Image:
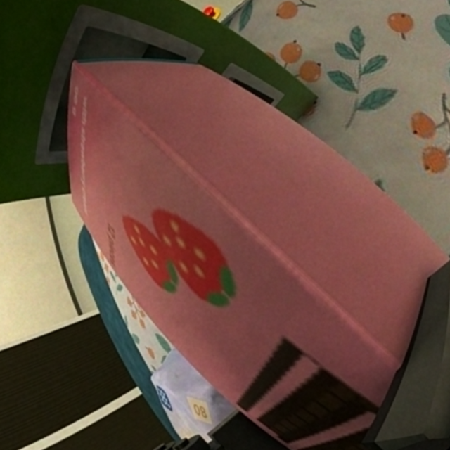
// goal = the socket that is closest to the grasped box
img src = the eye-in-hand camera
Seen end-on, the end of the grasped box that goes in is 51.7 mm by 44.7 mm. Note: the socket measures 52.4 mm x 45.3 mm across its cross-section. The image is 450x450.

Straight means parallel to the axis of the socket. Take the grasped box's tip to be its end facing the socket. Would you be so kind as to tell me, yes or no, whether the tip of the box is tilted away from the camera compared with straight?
Yes
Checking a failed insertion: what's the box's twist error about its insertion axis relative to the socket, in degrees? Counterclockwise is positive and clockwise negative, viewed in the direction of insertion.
12°
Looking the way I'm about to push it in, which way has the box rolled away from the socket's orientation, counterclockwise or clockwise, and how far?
Counterclockwise, 12°.
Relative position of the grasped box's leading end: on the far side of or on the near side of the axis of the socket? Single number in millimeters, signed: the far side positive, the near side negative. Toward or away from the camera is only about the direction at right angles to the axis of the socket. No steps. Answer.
0.1
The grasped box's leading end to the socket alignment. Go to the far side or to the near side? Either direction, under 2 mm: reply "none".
none
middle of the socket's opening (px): (113, 100)
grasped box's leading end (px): (126, 127)
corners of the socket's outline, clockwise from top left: (86, 25), (187, 57), (135, 151), (47, 152)
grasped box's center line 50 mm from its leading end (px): (218, 221)
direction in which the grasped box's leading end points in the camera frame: [-0.71, -0.67, 0.20]
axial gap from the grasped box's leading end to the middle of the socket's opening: 20.1 mm
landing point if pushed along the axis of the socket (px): (112, 100)
